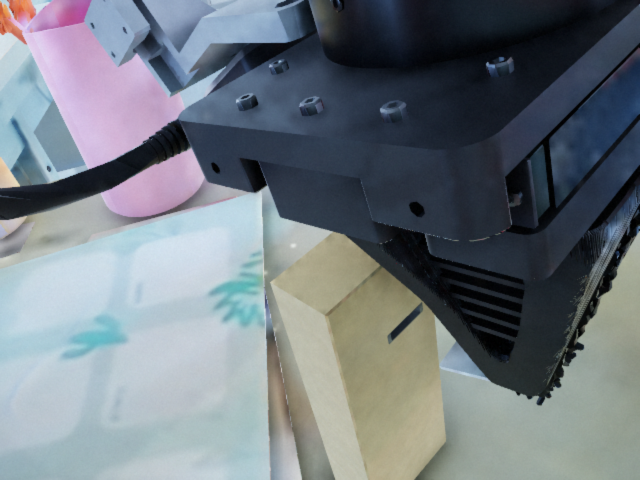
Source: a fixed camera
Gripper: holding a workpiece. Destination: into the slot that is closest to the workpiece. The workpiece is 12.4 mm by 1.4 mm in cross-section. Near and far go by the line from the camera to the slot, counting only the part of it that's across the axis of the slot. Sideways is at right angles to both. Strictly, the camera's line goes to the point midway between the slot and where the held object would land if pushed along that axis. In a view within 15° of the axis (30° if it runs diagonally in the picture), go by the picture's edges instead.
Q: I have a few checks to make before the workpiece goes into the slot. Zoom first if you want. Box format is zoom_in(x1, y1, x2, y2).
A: zoom_in(370, 270, 490, 390)
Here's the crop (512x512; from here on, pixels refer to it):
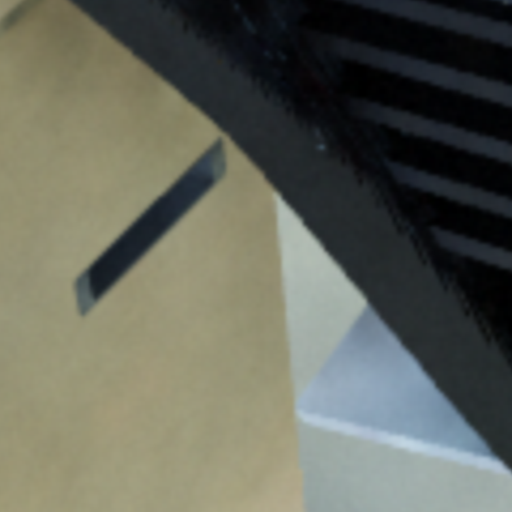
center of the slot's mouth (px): (152, 225)
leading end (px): (338, 352)
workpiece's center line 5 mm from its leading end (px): (395, 365)
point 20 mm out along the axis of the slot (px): (379, 350)
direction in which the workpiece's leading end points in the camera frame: [-0.63, -0.04, 0.77]
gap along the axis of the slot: 15.0 mm
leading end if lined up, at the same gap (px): (320, 318)
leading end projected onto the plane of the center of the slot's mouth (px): (174, 260)
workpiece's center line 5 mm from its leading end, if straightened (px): (397, 385)

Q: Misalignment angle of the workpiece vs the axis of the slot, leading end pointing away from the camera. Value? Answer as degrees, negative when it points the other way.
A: +15.2

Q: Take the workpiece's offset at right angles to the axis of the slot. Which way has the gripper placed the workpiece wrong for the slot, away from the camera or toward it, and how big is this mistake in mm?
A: Away from the camera, 5.7 mm.

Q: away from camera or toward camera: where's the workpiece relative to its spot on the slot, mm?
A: away from camera, 5.7 mm

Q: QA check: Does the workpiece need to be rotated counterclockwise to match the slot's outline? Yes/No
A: No

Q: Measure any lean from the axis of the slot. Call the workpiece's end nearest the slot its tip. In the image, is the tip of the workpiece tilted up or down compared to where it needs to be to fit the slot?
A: down

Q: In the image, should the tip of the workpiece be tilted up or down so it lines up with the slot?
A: up
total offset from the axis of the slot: 5.9 mm
